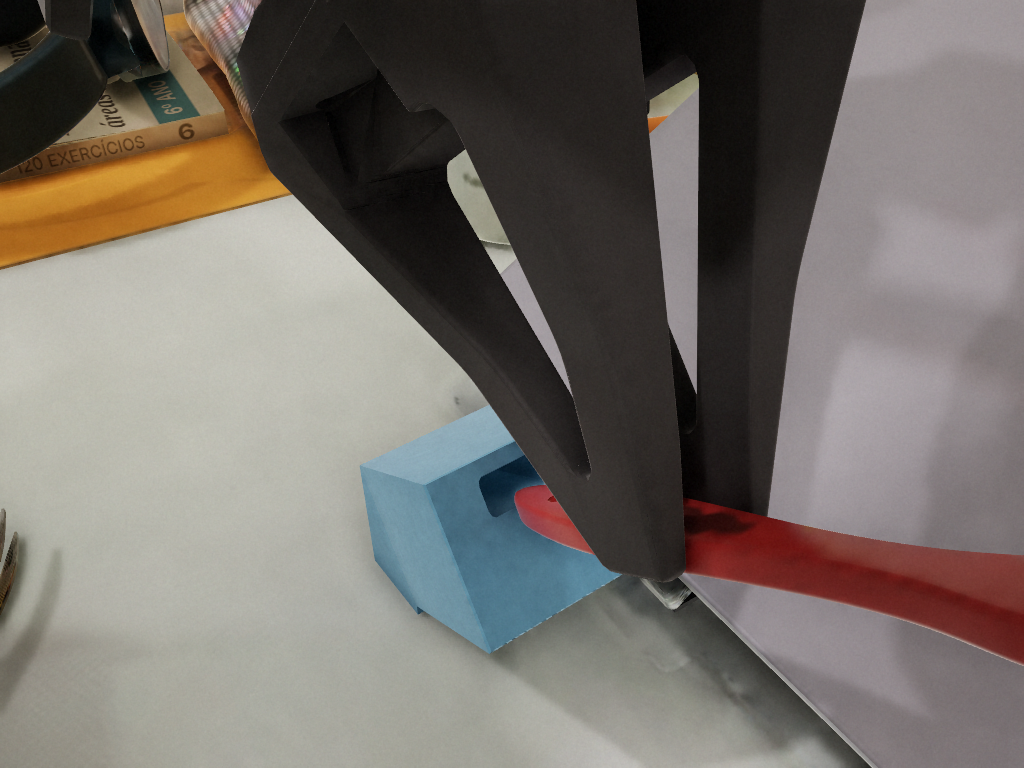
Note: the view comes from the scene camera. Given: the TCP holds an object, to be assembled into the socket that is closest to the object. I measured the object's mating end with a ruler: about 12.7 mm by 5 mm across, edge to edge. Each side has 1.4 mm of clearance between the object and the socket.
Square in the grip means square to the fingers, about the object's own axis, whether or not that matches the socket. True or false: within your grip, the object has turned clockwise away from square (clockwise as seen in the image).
False
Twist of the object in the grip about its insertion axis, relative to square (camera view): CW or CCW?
CCW
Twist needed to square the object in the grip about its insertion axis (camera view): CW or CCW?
CW
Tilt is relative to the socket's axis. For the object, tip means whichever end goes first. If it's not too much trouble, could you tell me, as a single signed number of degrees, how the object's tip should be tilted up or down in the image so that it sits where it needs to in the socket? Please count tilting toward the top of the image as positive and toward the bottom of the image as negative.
+2°
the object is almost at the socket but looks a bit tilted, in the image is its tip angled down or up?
its tip is angled down.
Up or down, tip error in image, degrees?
Down 2°
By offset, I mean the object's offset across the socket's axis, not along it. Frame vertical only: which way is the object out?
Toward the bottom
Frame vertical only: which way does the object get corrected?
Toward the top
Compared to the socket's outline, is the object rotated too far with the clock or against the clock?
with
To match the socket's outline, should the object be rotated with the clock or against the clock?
against
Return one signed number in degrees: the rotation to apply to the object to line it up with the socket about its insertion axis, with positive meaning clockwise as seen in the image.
-2
